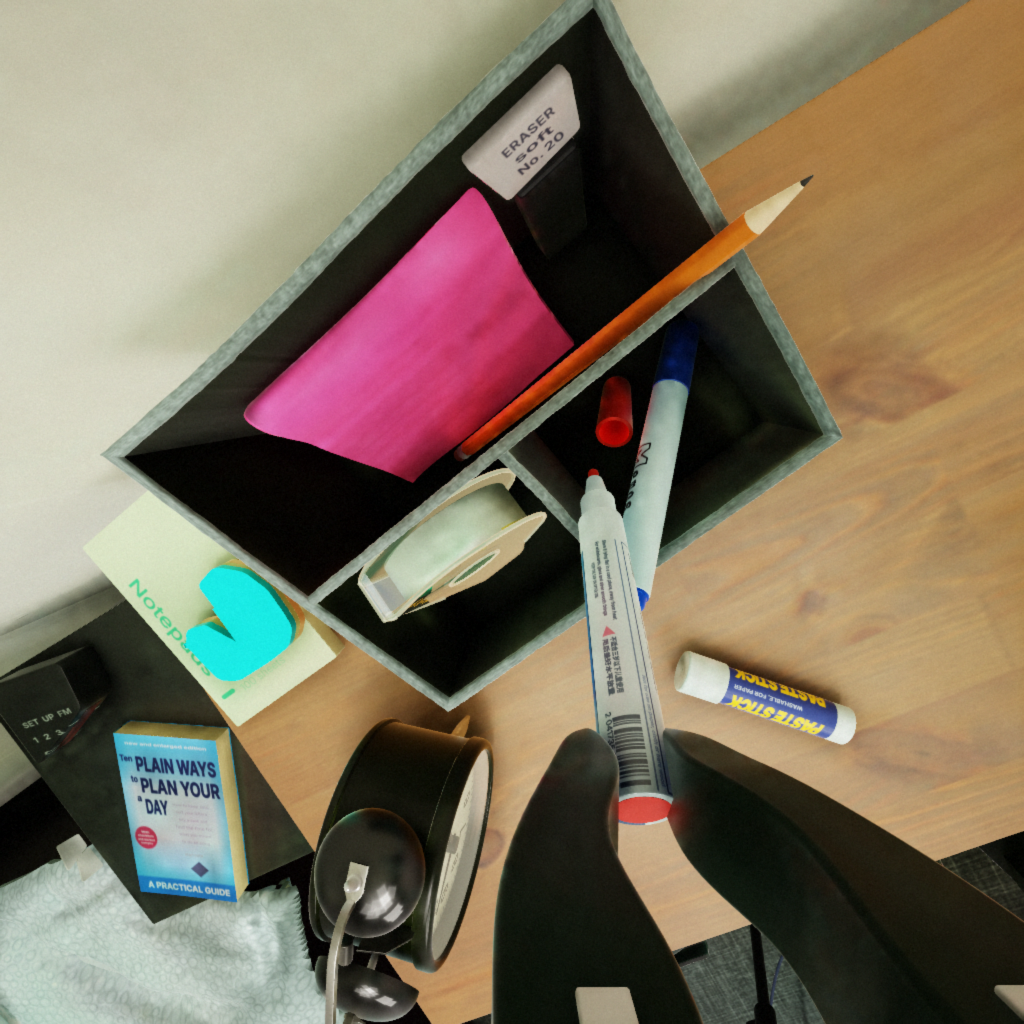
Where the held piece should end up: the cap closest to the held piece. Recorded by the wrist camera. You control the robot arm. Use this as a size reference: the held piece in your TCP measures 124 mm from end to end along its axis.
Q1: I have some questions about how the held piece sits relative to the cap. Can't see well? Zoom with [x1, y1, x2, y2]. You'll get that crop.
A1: [530, 410, 690, 570]
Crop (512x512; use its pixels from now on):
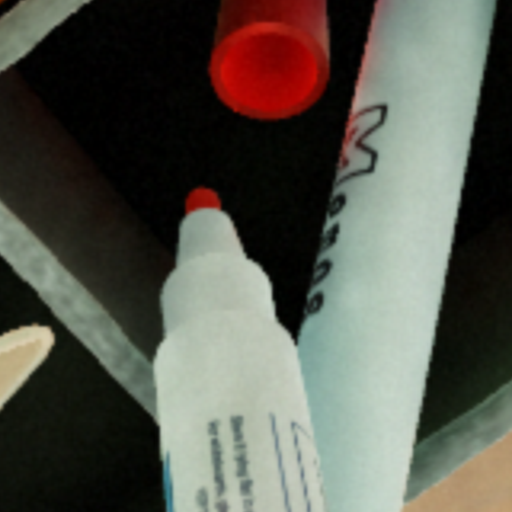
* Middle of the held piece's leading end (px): (201, 197)
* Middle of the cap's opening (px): (269, 72)
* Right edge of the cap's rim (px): (317, 75)
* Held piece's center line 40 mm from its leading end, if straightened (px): (177, 440)
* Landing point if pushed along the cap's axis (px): (215, 54)

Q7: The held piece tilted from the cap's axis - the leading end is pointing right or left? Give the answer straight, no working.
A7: Left

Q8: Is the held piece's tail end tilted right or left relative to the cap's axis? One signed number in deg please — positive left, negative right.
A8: -8.3

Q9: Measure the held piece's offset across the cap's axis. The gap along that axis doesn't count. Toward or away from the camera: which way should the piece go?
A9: Away from the camera

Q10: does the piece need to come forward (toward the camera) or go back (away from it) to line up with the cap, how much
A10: back, 2 mm

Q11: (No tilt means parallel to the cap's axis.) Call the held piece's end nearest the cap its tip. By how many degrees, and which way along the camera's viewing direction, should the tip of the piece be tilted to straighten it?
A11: 2.0° toward the camera
